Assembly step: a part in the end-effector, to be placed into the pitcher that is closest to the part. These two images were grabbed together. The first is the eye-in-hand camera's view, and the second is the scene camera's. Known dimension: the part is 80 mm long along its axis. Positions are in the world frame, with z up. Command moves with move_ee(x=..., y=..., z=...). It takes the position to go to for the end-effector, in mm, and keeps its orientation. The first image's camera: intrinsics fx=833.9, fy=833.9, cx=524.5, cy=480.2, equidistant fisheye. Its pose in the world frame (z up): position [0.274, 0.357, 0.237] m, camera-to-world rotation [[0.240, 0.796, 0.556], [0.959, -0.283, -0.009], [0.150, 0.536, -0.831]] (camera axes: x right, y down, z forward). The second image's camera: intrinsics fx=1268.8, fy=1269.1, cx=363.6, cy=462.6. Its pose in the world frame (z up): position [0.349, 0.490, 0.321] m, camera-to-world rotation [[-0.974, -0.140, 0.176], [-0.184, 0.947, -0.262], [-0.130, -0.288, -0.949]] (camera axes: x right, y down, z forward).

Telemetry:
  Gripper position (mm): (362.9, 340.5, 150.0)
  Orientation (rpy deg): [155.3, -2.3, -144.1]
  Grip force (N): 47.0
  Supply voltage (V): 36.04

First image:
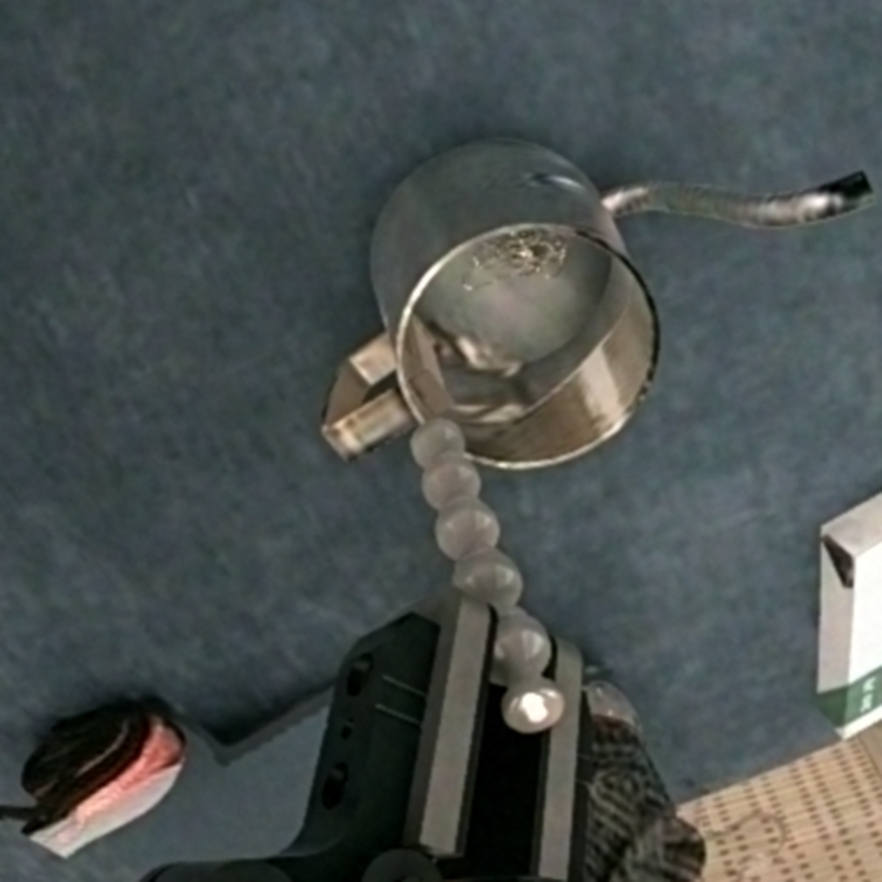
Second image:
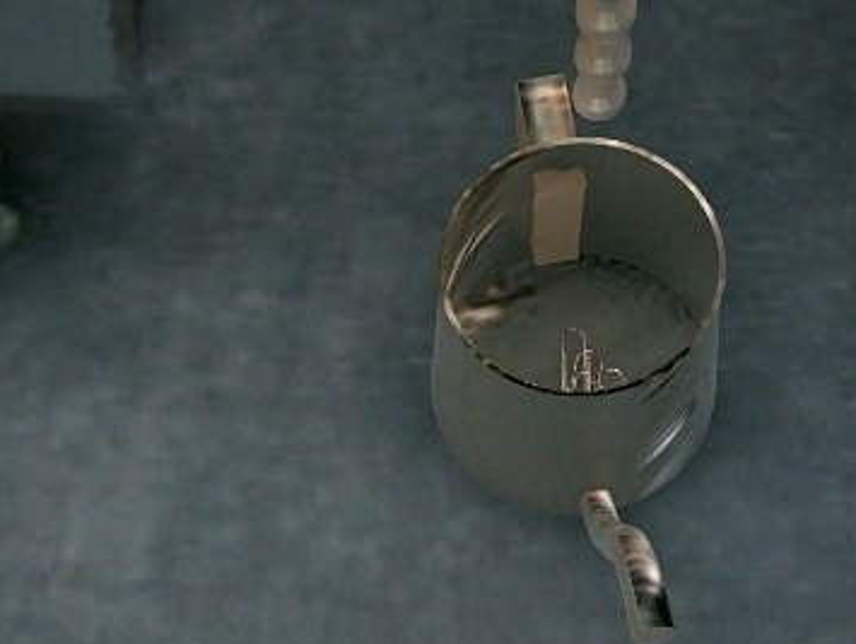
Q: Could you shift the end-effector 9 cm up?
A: move_ee(x=362.9, y=340.5, z=240.0)

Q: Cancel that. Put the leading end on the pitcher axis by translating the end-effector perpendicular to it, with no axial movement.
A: move_ee(x=362.6, y=365.5, z=150.0)
